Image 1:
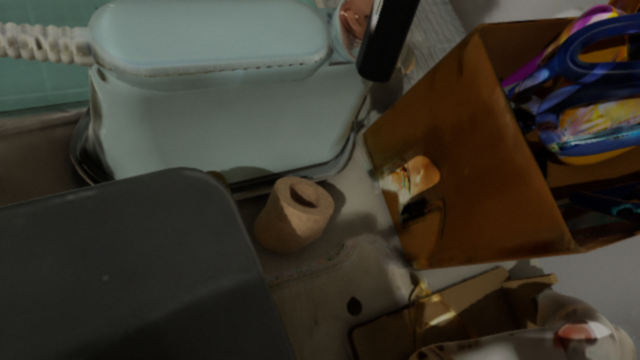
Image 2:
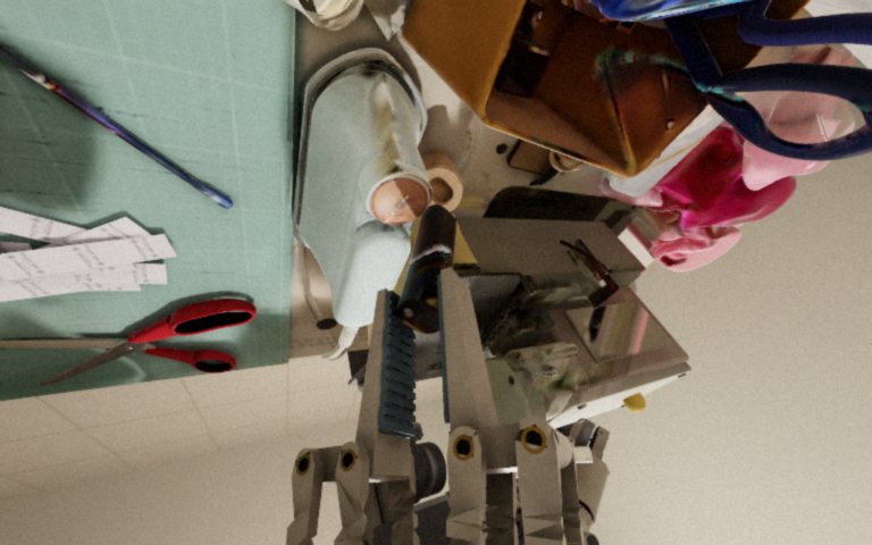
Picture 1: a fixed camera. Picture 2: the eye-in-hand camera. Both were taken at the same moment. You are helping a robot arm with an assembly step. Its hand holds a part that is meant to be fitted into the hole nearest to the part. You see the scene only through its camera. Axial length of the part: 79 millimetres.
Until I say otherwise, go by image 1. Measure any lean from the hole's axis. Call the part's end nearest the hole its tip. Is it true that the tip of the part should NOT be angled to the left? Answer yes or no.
no
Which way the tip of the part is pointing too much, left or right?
It points too much to the right.
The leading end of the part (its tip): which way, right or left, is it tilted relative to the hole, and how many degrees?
Right, 6.9°
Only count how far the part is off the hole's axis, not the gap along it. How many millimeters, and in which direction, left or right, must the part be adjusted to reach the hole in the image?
5.4 mm, left
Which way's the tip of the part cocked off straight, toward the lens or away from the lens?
Away
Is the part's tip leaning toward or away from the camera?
It's leaning away from the camera.
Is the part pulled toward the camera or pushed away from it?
pulled
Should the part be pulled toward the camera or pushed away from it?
pushed
